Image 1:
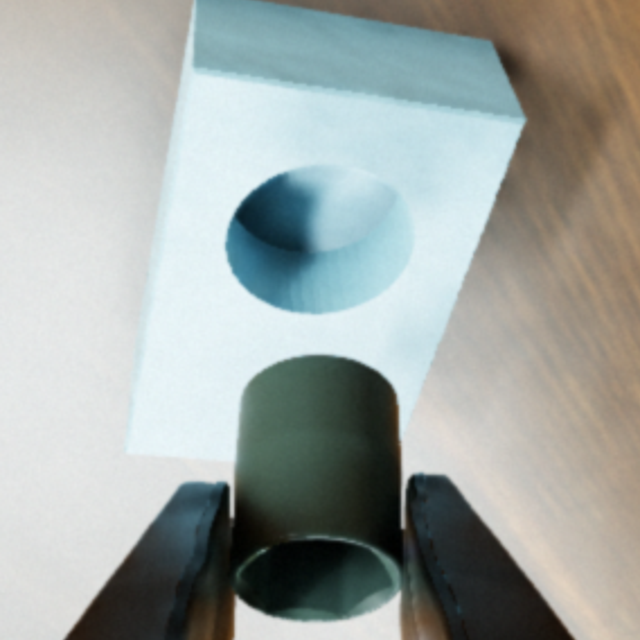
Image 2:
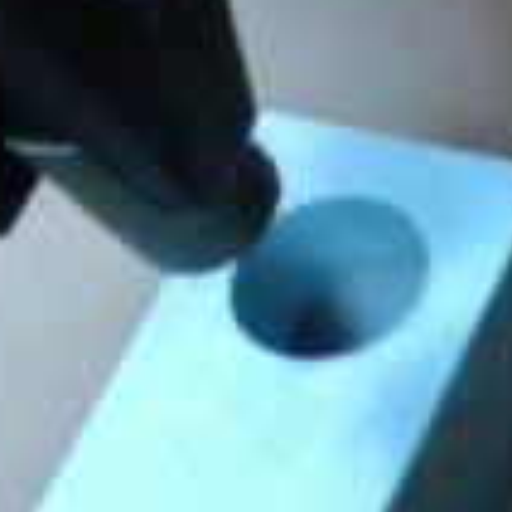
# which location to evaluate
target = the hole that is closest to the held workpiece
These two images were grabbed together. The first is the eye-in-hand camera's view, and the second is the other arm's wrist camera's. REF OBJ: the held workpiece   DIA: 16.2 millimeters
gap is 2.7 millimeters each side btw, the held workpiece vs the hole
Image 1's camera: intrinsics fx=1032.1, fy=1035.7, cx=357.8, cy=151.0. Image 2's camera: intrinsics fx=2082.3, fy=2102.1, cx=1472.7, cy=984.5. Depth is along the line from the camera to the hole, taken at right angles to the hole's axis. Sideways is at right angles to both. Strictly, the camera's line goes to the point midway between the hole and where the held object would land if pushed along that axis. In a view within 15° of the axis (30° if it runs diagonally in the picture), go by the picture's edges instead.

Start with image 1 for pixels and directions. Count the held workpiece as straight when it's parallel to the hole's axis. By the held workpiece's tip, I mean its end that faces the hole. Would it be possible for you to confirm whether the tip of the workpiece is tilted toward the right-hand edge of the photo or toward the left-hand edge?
It is tilted toward the right-hand edge.
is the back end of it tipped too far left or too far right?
left
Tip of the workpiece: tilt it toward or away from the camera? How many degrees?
Away, 5°
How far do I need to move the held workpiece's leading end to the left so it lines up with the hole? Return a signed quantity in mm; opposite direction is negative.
-2.1
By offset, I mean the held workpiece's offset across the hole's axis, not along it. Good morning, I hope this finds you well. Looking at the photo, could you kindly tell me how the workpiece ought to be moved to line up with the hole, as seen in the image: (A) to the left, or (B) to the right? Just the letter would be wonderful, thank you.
B
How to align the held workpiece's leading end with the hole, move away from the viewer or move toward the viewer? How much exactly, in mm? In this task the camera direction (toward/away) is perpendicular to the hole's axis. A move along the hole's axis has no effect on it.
6.0 mm toward
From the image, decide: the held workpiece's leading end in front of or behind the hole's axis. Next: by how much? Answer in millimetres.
6.0 mm behind
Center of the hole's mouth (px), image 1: x=321, y=243
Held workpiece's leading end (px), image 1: x=319, y=402
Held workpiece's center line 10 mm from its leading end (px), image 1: x=318, y=489
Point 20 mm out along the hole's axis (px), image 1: x=337, y=374
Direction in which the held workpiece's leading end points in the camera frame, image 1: [-0.02, -0.64, 0.77]
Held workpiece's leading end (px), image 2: x=207, y=207
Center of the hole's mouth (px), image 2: x=329, y=276
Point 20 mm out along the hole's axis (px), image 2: x=224, y=142
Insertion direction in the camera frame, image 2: [0.01, 0.35, 0.94]
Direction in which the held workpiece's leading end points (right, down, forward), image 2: [0.10, 0.26, 0.96]
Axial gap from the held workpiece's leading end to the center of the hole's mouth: 17.8 mm
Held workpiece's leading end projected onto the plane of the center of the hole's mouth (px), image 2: x=302, y=323
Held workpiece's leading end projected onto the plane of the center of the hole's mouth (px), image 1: x=307, y=285
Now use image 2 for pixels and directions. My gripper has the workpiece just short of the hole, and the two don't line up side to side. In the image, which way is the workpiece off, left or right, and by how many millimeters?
Left, 5.3 mm
